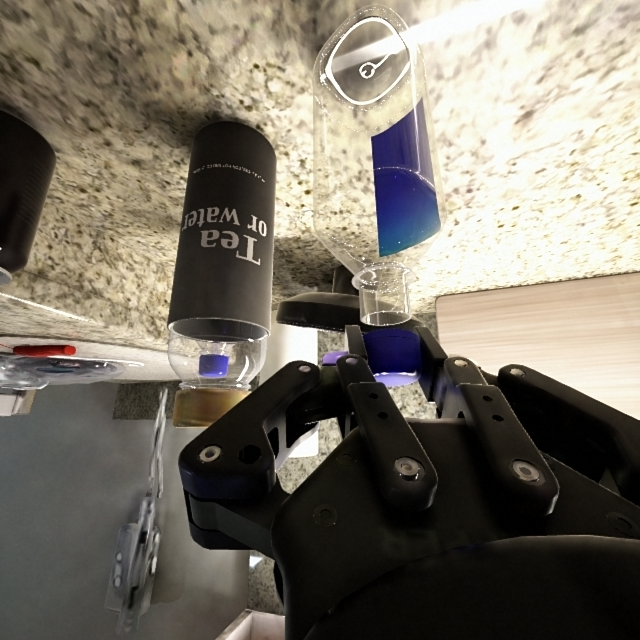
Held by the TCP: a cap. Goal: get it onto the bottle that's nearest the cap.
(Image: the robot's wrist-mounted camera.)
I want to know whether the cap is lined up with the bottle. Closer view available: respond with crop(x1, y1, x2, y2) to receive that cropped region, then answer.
crop(330, 280, 460, 410)
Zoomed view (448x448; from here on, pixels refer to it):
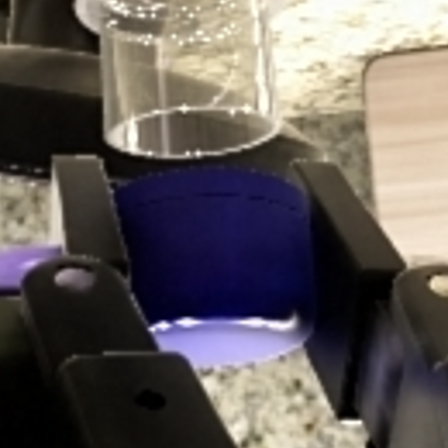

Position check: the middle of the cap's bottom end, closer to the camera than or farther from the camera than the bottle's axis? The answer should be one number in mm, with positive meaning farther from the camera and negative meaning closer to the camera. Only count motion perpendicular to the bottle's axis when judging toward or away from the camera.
2

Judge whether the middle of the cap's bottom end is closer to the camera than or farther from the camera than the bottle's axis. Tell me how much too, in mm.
farther, 2 mm

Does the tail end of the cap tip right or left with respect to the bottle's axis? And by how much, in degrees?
0°

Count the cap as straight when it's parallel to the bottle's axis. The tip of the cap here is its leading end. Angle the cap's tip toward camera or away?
toward

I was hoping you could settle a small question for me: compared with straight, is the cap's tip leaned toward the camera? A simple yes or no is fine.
No

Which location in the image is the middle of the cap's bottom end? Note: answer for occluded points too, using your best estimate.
(199, 209)

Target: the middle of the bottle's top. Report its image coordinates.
(191, 132)

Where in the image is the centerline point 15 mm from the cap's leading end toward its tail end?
(206, 310)

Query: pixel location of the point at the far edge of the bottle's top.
(193, 156)

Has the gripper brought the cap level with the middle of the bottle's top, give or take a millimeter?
no

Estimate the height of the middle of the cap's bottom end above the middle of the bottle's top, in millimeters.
11 mm

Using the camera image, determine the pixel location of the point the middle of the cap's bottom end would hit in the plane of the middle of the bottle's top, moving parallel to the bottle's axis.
(193, 135)
